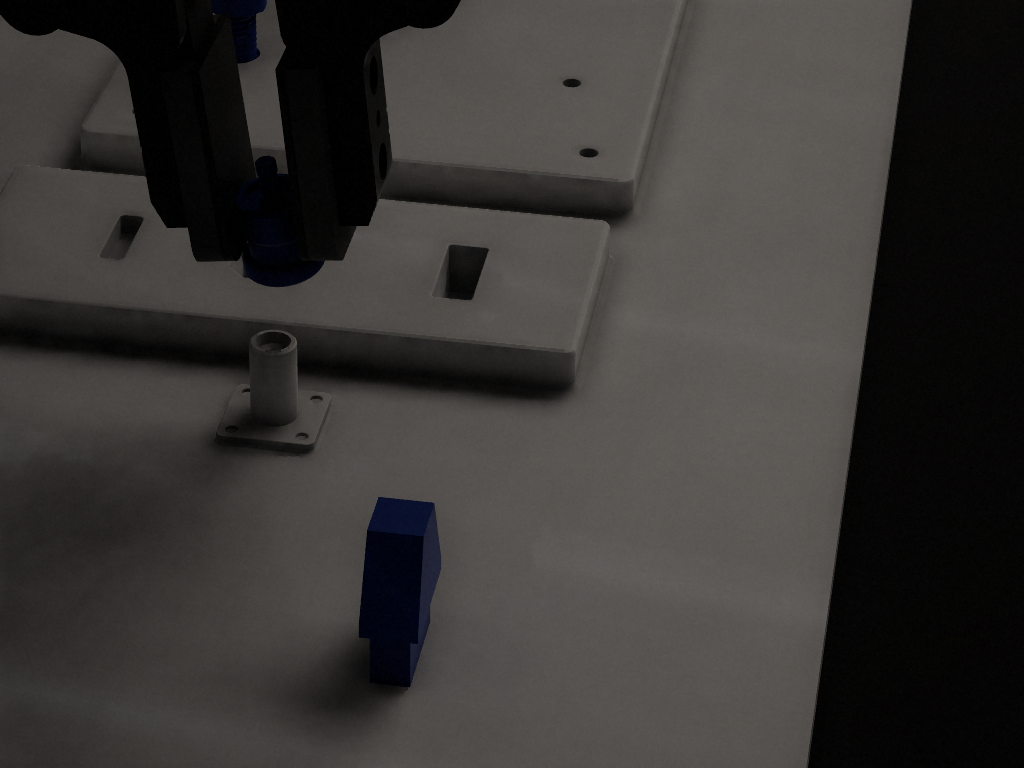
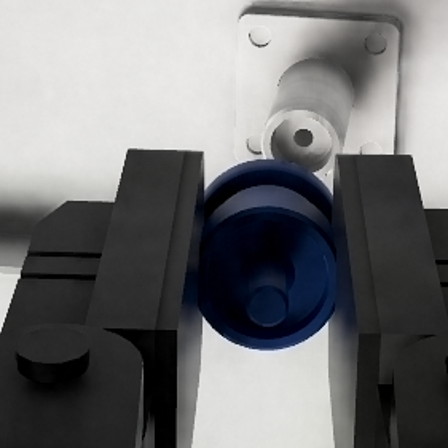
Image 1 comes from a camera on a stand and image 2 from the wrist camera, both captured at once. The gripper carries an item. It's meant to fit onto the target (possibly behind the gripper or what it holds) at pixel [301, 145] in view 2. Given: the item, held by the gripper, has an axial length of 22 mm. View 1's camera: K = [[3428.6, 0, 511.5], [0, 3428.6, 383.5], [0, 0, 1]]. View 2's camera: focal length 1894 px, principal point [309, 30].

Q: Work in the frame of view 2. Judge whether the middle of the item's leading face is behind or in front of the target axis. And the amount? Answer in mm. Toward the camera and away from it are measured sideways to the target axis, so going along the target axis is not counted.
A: 3.5 mm behind
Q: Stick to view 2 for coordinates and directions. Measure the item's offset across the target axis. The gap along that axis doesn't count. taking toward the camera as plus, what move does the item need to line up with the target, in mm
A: +3.5 mm
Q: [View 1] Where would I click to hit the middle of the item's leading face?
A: [285, 263]
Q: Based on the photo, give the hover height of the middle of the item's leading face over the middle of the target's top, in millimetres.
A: 13.8
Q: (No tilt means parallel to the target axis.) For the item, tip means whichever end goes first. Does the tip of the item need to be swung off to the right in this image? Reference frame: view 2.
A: Yes.
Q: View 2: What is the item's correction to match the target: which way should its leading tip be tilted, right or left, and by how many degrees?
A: Right, 5 degrees
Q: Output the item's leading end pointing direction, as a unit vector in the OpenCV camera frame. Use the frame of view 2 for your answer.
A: [-0.02, -0.19, 0.98]
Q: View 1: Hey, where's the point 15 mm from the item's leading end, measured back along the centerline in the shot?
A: [271, 192]
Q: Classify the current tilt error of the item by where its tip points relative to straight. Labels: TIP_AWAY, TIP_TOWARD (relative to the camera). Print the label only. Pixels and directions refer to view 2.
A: TIP_AWAY
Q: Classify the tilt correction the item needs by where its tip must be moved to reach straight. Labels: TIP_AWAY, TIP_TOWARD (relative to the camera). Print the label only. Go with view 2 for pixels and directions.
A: TIP_TOWARD
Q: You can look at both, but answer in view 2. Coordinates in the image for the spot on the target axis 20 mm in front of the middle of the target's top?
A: [277, 227]
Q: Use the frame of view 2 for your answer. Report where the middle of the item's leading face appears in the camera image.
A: [267, 230]
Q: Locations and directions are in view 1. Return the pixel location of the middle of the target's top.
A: [273, 341]
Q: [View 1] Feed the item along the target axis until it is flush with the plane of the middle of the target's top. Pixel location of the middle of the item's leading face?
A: [286, 332]
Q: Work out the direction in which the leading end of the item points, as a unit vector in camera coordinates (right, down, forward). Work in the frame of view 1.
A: [0.12, 0.78, 0.61]
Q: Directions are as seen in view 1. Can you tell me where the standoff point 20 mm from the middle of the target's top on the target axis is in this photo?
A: [271, 240]
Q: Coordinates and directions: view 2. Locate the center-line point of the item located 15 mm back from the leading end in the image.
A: [267, 281]
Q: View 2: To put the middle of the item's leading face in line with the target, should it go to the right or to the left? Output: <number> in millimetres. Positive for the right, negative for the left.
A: 0.9
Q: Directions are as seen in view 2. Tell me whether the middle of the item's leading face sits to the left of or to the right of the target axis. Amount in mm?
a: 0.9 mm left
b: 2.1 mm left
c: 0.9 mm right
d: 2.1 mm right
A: a
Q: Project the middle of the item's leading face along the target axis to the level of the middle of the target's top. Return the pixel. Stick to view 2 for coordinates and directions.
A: [283, 174]
